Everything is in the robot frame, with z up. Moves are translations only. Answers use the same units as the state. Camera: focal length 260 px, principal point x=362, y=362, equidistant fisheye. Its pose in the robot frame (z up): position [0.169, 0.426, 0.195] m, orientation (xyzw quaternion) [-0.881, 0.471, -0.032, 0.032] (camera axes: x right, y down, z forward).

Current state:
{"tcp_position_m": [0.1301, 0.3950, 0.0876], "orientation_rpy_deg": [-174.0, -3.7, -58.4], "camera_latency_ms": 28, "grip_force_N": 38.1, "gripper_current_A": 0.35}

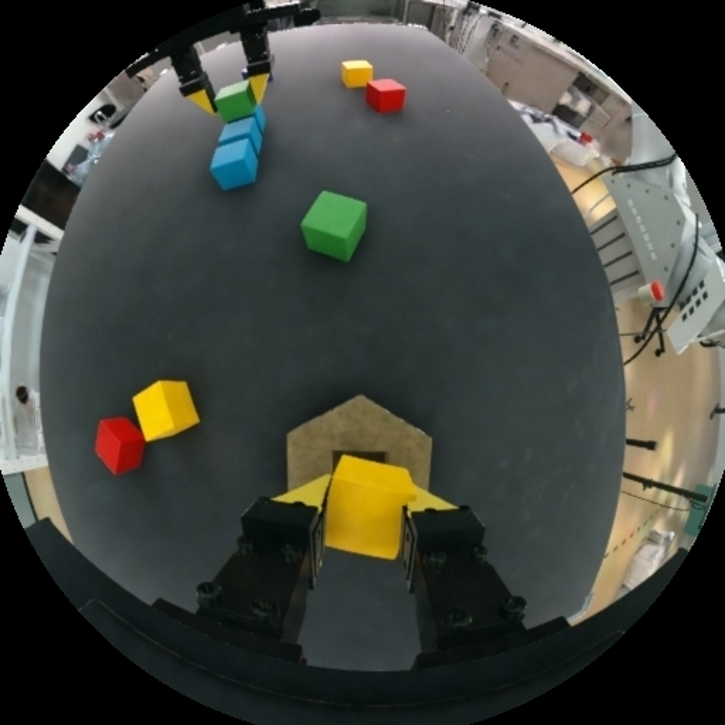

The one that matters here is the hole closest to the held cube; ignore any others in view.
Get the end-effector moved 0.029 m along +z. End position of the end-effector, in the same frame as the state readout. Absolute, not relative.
[0.1301, 0.3950, 0.1166]
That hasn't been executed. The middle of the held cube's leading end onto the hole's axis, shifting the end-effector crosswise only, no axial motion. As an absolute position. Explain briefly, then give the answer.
Now at [0.1301, 0.3950, 0.0876]
Move by [-0.0025, 0.0029, 0.0000]
x: 0.1301 - 0.0025 = 0.1276
y: 0.3950 + 0.0029 = 0.3979
z: 0.0876 + 0.0000 = 0.0876
Answer: [0.1276, 0.3979, 0.0876]
